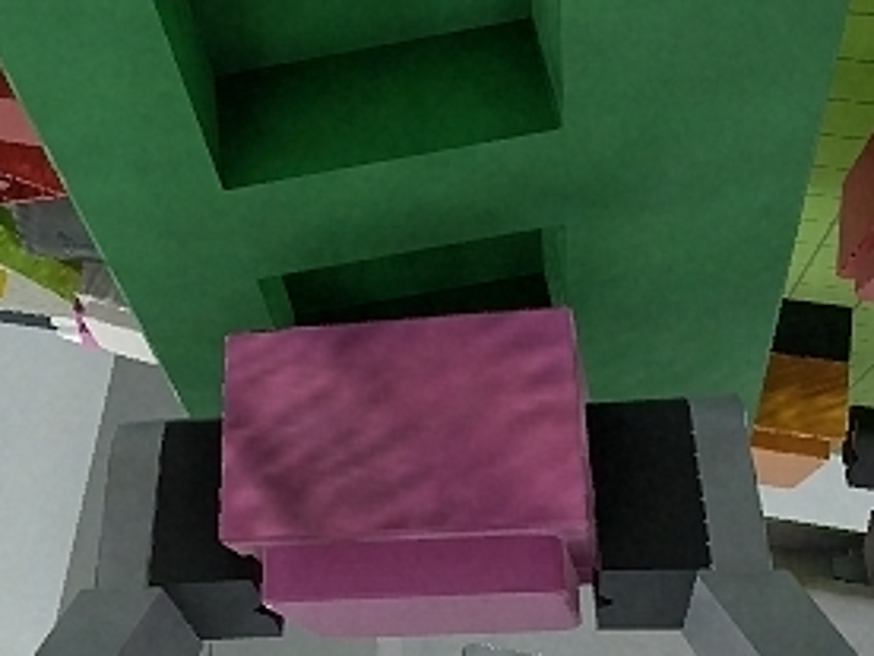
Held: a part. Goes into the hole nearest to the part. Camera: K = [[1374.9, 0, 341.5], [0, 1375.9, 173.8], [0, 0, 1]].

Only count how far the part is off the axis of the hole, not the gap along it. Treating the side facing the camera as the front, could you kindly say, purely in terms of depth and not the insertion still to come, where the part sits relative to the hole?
In front of it
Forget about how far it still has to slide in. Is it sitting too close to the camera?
Yes
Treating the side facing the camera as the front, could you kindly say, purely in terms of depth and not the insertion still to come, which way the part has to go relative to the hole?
Toward the back
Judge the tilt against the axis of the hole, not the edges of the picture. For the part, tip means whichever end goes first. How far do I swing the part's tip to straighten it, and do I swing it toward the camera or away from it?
10°, away from the camera
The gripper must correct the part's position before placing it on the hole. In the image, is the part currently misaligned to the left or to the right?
To the left
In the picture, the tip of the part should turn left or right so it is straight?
left
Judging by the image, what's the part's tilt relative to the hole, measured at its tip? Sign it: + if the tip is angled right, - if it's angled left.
8°
